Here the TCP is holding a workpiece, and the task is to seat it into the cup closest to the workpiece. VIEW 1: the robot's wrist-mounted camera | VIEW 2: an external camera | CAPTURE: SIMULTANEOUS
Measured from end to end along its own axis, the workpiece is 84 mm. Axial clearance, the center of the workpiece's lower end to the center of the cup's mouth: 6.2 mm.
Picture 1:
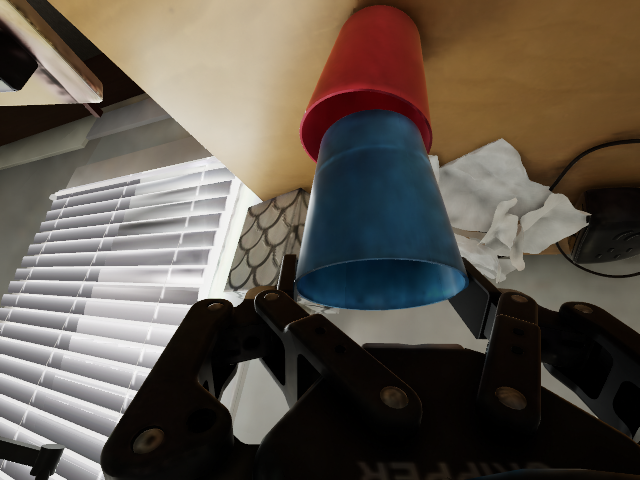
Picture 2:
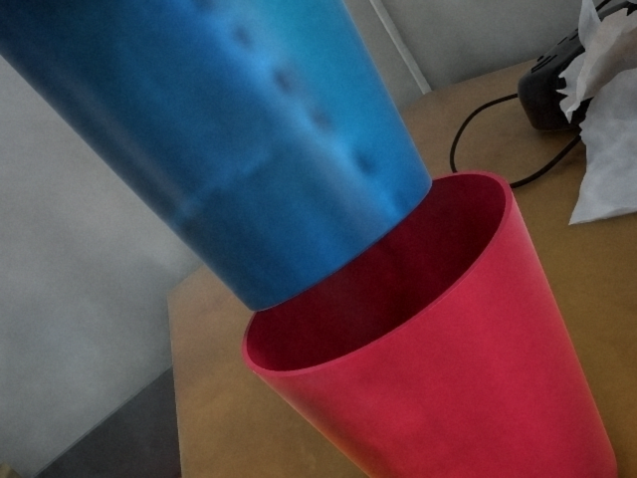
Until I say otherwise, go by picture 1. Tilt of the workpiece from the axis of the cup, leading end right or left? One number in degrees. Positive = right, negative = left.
-8
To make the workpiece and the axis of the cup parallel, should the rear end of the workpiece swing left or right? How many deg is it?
Left, 8°
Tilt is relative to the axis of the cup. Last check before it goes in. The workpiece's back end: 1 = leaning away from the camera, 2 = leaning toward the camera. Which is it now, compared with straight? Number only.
2
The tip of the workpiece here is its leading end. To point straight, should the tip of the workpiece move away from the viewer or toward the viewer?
toward
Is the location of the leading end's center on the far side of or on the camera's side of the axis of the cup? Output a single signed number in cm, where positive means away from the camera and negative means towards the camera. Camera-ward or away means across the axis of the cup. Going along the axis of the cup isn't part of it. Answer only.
-0.4
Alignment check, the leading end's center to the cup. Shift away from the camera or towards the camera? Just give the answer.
Away
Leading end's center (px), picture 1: (369, 148)
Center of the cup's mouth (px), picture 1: (363, 143)
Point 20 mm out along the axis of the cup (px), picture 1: (359, 171)
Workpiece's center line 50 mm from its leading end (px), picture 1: (374, 225)
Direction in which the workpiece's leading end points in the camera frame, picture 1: [0.02, -0.90, 0.44]
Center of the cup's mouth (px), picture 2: (364, 260)
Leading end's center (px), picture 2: (338, 243)
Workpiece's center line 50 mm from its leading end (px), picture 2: (222, 79)
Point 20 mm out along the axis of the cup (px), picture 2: (320, 197)
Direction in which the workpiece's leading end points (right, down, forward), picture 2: [0.58, 0.81, 0.13]
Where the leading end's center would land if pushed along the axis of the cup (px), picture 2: (351, 262)
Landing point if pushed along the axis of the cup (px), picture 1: (371, 139)
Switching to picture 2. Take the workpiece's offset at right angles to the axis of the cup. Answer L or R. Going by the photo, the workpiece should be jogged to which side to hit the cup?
R
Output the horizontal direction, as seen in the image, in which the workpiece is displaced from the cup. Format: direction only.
left
